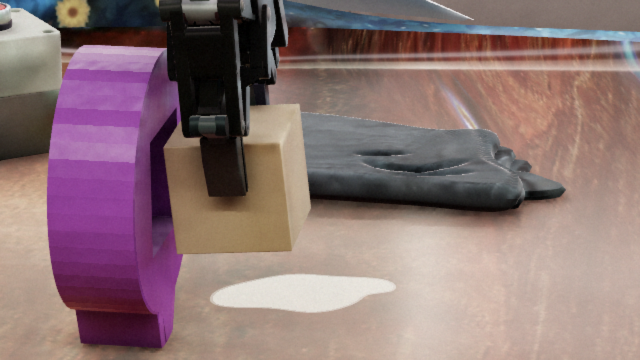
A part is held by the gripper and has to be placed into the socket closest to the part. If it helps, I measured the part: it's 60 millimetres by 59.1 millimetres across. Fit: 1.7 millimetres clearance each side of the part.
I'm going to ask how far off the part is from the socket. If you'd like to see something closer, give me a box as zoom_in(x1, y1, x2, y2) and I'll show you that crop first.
zoom_in(100, 20, 390, 310)
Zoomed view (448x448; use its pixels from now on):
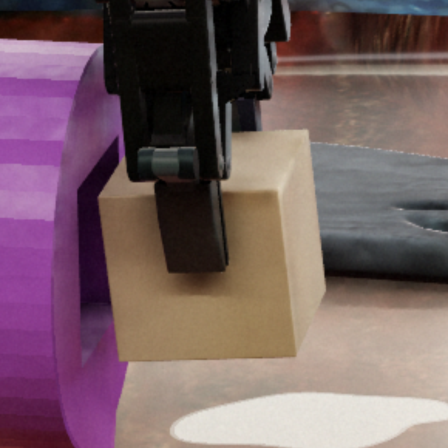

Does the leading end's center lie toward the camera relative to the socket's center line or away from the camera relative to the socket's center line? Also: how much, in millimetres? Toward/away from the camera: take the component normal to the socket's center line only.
Unclear from this view: somewhere between 5.0 mm toward and 5.0 mm away. I'd look again from closer, or from another side.

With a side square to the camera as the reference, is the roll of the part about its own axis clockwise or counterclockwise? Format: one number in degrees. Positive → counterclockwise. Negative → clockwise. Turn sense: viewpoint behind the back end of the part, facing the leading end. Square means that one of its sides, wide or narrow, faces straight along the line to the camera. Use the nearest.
21

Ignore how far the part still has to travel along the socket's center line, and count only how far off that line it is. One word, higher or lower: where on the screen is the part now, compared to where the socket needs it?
higher

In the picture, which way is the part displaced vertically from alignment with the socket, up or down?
Up

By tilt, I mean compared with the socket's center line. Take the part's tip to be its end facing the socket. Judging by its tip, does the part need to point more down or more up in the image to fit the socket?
up

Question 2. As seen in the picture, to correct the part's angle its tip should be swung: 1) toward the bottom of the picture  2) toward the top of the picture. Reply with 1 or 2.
2

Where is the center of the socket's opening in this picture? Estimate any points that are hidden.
[100, 249]

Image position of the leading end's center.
[127, 247]

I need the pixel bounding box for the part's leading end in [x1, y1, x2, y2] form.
[96, 135, 155, 363]

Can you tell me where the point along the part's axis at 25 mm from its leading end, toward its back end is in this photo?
[199, 245]

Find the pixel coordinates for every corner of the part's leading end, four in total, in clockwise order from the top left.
[135, 135], [155, 296], [118, 363], [96, 196]

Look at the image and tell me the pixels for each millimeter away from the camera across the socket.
0.6

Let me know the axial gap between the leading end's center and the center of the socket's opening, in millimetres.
9.0

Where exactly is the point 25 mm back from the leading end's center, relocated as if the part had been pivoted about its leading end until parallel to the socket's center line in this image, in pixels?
[199, 251]

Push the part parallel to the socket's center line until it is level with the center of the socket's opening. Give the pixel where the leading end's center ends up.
[101, 246]
